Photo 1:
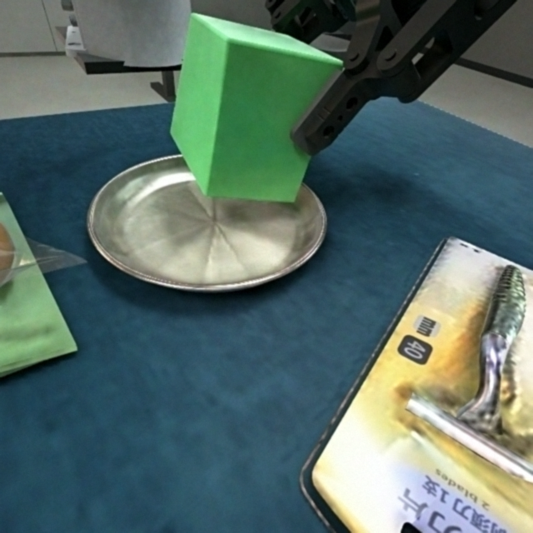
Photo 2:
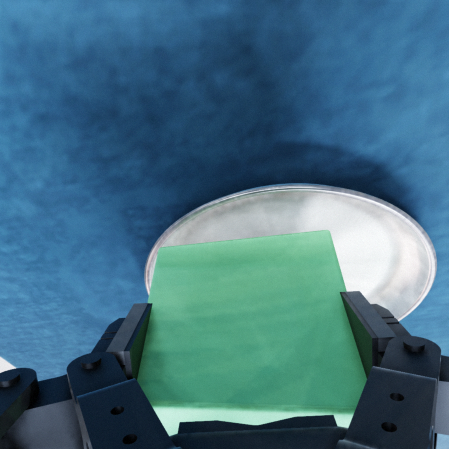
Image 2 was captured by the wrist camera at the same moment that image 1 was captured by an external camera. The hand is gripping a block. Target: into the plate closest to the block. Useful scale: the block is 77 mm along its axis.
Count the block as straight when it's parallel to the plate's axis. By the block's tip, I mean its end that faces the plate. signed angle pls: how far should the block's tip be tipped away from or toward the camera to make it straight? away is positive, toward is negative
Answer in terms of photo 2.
-14°

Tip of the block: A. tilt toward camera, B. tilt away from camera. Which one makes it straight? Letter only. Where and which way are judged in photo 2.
A

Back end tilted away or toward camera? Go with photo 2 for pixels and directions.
toward

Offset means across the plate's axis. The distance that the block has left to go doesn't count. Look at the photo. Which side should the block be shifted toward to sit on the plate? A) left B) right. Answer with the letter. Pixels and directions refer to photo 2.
B

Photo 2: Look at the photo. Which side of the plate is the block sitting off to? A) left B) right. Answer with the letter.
A

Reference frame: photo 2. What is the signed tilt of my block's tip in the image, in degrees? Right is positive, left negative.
-4°

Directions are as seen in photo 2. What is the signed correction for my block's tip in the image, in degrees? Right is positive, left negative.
4°

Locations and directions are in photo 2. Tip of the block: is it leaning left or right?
Left.

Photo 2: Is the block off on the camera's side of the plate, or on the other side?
the camera's side

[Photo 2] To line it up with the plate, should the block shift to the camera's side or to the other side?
the other side

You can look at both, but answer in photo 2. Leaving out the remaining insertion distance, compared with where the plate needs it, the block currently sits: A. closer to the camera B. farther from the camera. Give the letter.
A
